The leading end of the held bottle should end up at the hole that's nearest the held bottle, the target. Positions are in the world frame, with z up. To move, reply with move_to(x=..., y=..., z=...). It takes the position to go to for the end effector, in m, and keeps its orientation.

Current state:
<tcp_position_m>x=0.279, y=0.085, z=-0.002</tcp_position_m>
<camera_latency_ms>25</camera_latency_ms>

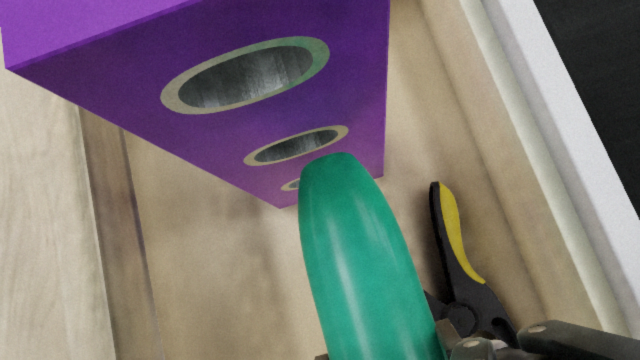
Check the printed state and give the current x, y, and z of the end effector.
x=0.279, y=0.085, z=-0.002
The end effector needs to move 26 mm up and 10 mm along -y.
move_to(x=0.279, y=0.075, z=0.024)
